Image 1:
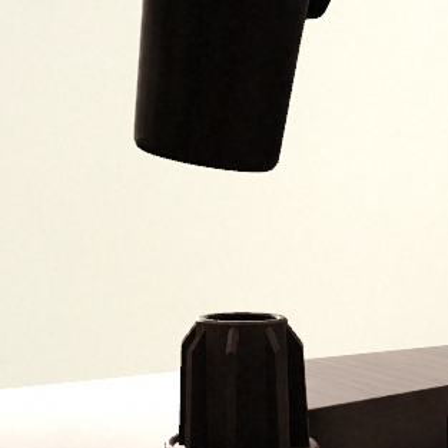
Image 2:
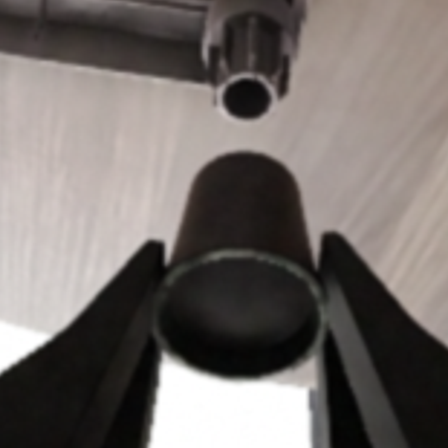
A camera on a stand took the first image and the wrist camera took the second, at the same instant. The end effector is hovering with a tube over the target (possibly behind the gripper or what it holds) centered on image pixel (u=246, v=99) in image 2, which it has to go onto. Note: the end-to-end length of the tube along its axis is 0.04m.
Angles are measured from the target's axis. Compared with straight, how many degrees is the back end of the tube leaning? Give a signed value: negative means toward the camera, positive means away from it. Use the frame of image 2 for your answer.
-13°
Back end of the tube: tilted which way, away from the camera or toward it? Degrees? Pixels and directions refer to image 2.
Toward the camera, 13°
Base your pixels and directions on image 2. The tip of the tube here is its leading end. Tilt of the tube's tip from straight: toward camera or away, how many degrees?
Away, 13°
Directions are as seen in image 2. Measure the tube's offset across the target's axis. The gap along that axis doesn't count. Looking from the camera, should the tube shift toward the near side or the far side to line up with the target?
Near side
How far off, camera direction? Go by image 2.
8 mm too far from the camera.
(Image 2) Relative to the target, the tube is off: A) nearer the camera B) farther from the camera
B
